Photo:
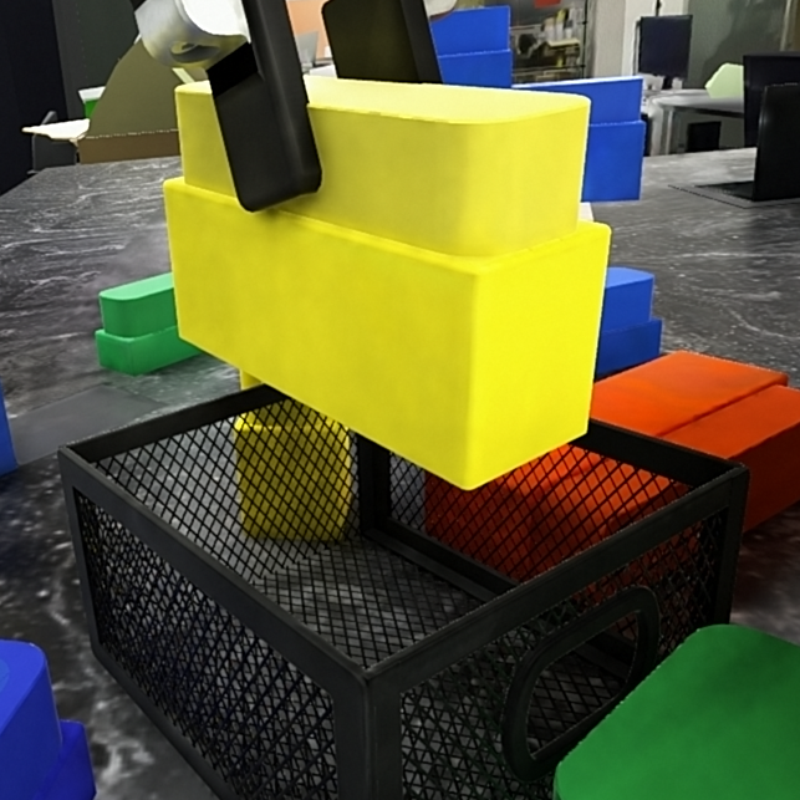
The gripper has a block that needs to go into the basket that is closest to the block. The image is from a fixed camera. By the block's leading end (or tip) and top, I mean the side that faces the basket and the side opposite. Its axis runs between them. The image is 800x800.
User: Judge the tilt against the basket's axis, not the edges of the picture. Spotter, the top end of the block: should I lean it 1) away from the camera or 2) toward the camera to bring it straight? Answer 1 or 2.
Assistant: 1
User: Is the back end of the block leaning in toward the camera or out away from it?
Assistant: toward
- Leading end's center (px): (352, 377)
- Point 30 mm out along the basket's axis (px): (364, 323)
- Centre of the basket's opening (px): (368, 457)
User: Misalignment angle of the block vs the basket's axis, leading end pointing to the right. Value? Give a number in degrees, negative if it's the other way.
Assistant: -1
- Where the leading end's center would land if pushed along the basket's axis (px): (354, 447)
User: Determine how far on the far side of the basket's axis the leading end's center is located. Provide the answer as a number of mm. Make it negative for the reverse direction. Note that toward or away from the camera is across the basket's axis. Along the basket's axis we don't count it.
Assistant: 5.2
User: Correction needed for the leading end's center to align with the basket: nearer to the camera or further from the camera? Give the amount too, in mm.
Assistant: 5.2 mm nearer
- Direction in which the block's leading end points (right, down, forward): [0.07, 0.89, 0.45]
